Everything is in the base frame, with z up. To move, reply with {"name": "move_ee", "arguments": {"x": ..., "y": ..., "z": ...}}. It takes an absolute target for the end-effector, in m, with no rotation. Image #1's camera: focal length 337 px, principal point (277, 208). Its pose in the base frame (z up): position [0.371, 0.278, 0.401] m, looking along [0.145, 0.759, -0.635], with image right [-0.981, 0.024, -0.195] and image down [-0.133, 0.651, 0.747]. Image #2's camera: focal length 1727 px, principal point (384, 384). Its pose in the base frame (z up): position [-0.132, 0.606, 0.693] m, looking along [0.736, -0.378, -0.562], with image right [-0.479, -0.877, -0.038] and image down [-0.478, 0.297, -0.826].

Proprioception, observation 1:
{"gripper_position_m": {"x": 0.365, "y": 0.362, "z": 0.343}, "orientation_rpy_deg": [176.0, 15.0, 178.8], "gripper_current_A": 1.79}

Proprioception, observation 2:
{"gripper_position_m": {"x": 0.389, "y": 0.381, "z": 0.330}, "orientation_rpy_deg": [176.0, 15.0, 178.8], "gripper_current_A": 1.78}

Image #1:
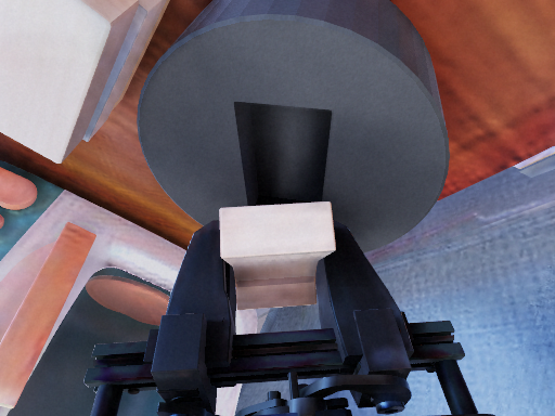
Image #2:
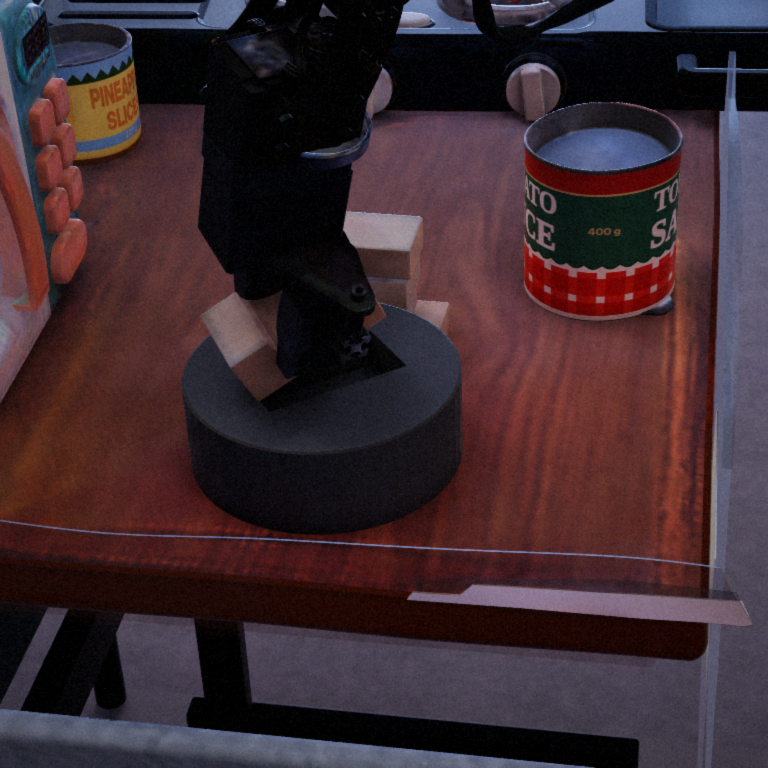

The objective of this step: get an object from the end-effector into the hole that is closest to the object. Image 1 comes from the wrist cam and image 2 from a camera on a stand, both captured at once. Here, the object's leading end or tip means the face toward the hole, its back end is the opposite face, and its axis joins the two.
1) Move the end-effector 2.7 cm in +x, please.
{"name": "move_ee", "arguments": {"x": 0.416, "y": 0.381, "z": 0.330}}
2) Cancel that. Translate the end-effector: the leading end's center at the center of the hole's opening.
{"name": "move_ee", "arguments": {"x": 0.389, "y": 0.376, "z": 0.311}}
